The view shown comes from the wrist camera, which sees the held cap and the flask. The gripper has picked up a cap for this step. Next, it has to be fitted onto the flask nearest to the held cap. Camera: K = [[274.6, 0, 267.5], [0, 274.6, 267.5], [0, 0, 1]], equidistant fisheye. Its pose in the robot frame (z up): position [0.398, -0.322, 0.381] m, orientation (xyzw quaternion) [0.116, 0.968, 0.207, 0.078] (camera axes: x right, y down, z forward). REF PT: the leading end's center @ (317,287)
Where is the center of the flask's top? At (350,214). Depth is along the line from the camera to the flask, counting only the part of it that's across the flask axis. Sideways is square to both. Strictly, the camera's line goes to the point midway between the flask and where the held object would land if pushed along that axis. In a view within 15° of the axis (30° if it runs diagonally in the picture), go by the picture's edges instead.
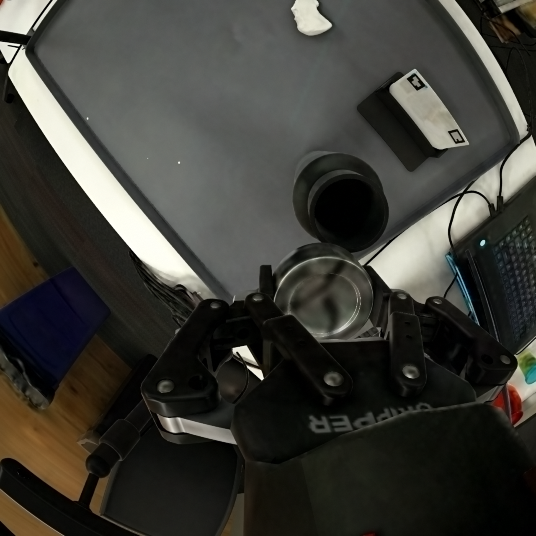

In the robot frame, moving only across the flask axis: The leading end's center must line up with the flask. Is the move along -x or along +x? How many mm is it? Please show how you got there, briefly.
Move right ≈ 32.1 mm, along [-0.99, -0.13, 0.00]
Move to the far side ≈ -32.2 mm, along [-0.13, 0.99, 0.00]
x: 32.1 × -0.99 + -32.2 × -0.13 = -27.6 mm
Final answer: -x, 27.6 mm
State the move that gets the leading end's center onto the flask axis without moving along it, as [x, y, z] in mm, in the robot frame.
[-27.8, -36.0, 0.0]
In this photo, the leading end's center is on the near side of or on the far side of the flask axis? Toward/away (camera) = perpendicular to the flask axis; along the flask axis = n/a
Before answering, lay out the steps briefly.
Leading end at (317,287), flask at (350,214)
Gap along the axis ≈ 14.5 mm
Pushed straight on, it lands at (316,276)
Its miss has a component of 48.5 px to the far side
Scale that way ≈ 1.51 px/mm
Offset = 48.5 / 1.51 = 32.1 mm
Final answer: Far side
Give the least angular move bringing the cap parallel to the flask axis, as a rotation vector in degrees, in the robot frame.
[0, 7, 0]
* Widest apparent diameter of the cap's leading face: 94 px
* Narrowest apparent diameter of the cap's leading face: 83 px
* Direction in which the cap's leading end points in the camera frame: [-0.01, -0.39, 0.92]
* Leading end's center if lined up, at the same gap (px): (354,221)
